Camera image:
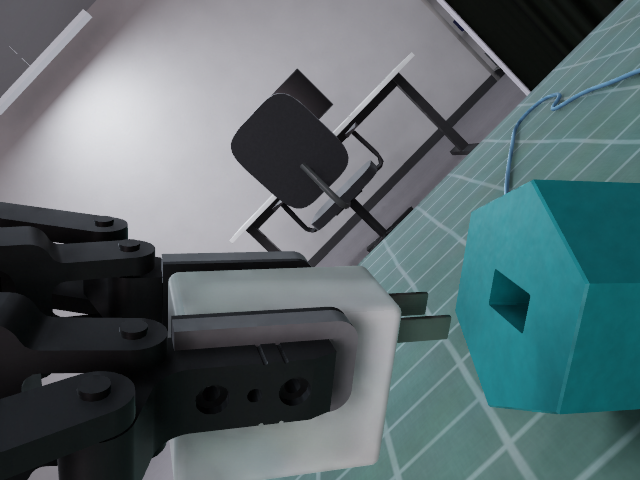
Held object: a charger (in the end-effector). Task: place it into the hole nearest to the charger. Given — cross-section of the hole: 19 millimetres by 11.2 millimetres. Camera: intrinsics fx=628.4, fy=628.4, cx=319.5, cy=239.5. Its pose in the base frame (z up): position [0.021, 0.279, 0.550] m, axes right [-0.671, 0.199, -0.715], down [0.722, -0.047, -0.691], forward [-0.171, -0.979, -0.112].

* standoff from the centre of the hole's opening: 23.9 mm
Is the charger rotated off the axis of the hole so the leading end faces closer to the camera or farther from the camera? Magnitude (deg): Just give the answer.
farther, 3°
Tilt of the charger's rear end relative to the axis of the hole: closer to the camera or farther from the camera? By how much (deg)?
closer, 3°
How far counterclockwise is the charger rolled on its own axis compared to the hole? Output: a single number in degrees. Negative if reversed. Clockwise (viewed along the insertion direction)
-3
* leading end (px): (437, 314)
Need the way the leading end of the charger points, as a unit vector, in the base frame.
[-0.71, -0.10, -0.70]
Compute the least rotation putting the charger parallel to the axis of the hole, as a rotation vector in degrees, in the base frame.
[3, -2, -2]
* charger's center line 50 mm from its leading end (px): (241, 327)
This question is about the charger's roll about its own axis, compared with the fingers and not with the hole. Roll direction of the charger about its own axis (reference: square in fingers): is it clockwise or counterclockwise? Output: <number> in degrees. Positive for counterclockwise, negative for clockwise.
-1
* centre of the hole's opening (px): (508, 300)
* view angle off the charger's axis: 62°
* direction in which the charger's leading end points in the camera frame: [0.95, -0.02, 0.30]
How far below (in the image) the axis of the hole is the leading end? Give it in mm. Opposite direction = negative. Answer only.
3.5
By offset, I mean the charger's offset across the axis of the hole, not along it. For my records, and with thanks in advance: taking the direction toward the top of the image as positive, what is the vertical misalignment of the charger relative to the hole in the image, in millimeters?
-3.5 mm
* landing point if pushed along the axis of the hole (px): (521, 312)
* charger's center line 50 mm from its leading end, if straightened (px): (239, 318)
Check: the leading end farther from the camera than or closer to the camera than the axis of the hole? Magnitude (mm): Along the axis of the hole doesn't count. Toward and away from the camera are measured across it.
closer, 6.3 mm
